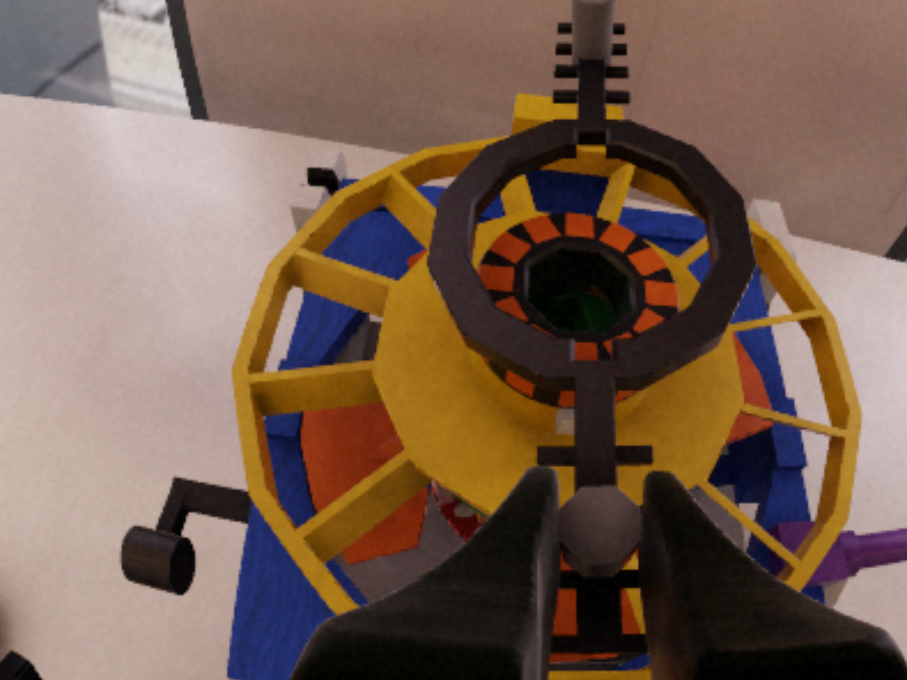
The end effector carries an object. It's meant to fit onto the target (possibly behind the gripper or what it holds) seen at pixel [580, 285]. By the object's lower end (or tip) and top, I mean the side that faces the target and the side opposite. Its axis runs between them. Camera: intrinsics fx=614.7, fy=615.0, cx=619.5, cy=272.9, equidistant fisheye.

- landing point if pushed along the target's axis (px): [580, 286]
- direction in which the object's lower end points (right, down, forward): [-0.06, 0.55, 0.83]
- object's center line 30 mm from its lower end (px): [594, 170]
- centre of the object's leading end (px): [591, 245]
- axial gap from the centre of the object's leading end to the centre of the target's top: 18 mm
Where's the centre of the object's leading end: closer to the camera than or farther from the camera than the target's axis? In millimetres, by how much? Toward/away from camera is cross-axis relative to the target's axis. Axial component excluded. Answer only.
0 mm
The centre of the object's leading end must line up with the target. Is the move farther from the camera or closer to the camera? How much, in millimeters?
0 mm
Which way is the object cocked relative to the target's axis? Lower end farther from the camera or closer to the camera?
farther
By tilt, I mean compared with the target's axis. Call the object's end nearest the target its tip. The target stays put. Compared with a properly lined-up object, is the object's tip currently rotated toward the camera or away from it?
The tip is rotated 8° away from the camera.
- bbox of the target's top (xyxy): [477, 211, 679, 374]
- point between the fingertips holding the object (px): [598, 507]
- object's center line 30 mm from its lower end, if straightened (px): [614, 162]
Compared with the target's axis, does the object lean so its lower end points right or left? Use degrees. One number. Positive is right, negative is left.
8
